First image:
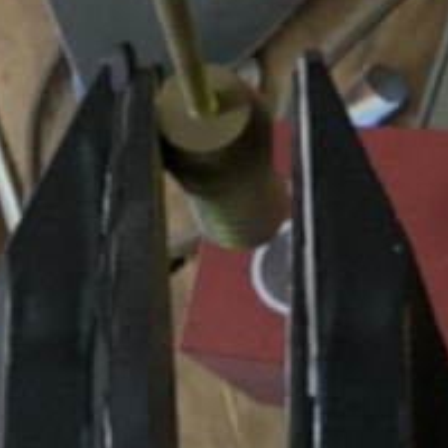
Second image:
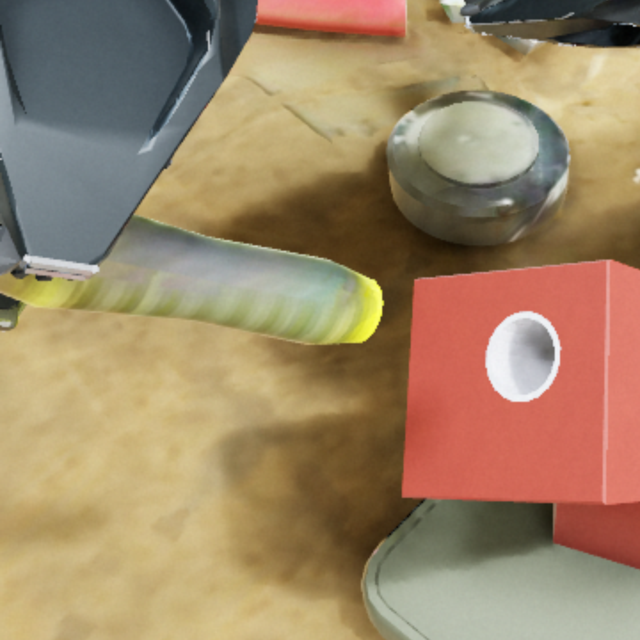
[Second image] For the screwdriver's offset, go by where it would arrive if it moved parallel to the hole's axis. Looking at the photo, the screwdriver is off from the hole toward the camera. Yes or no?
No
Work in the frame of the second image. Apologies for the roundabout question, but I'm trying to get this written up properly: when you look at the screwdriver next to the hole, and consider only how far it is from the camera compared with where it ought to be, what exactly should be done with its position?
Move it closer to the camera
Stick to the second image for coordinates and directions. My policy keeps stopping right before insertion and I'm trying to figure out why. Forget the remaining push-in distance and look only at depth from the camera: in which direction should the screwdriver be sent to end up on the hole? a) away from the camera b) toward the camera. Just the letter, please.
b
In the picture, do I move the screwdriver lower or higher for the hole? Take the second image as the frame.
Move it lower in the picture.
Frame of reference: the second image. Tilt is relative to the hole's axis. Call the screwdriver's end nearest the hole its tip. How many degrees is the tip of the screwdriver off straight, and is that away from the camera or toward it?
11°, toward the camera
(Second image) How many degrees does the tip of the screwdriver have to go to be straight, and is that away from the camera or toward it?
11°, away from the camera
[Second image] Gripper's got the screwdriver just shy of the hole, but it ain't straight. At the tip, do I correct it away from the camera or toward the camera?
Away
